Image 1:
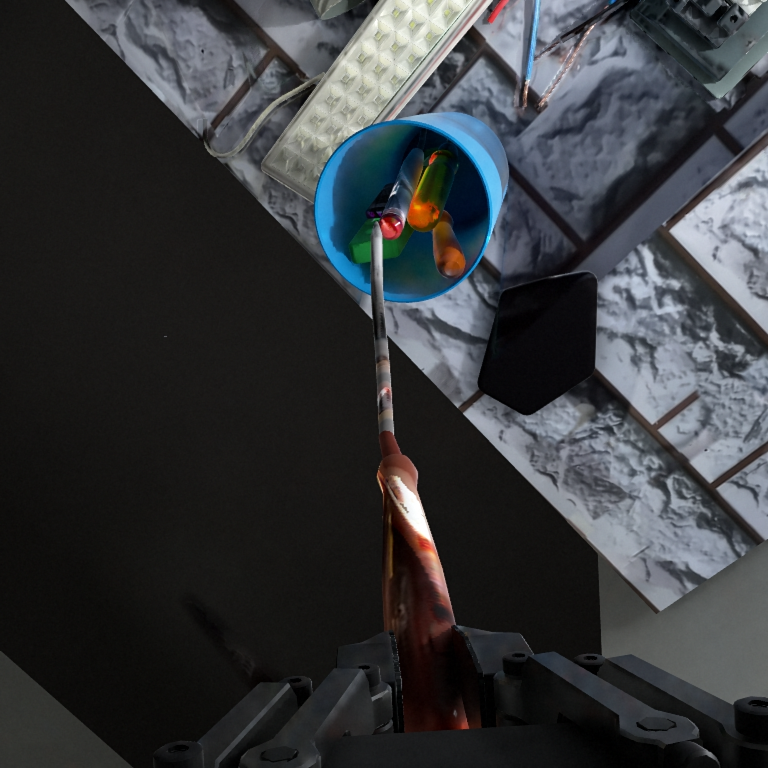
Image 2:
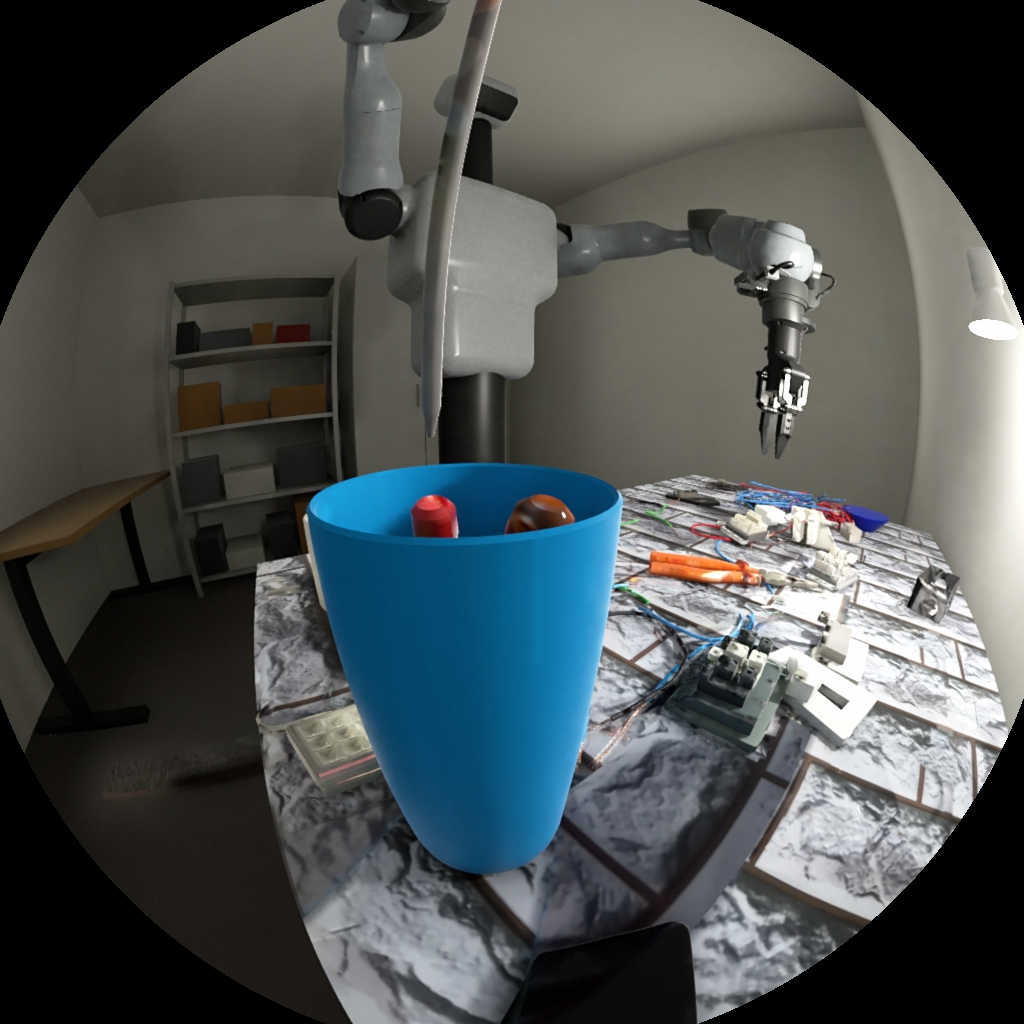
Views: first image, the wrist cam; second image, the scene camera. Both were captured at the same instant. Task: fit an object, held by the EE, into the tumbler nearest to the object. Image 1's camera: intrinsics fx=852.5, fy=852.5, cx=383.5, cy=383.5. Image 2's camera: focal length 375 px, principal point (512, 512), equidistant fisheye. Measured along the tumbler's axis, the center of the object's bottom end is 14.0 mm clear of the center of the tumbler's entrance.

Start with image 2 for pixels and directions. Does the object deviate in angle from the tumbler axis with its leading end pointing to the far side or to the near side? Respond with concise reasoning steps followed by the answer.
If it were straight, the object would be seen about 86° from end-on
It's seen about 60° from end-on
Its tail end leans 86 - 60 = 26° to the near side, so its leading end points to the far side
=> Far side

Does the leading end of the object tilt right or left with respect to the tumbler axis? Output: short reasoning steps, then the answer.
Leading end at (430, 436)
50 mm back along its center line: (458, 241)
If it were straight, that would be at (431, 256)
The difference has a component of 27.2 px right
At about 4.15 px/mm, that's 27.2 / 4.15 = 6.6 mm
Its tail end leans asin(6.6 / 50) = 8° that way, so its leading end points left
=> Left
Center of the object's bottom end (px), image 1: (376, 223)
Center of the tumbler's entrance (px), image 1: (400, 214)
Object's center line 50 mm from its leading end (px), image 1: (384, 286)
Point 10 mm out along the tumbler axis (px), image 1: (396, 218)
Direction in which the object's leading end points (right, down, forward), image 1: [-0.08, -0.65, 0.75]
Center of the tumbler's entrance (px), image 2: (463, 487)
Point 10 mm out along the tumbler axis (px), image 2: (462, 450)
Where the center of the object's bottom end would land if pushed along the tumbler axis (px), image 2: (431, 487)
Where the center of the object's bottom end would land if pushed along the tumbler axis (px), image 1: (382, 218)
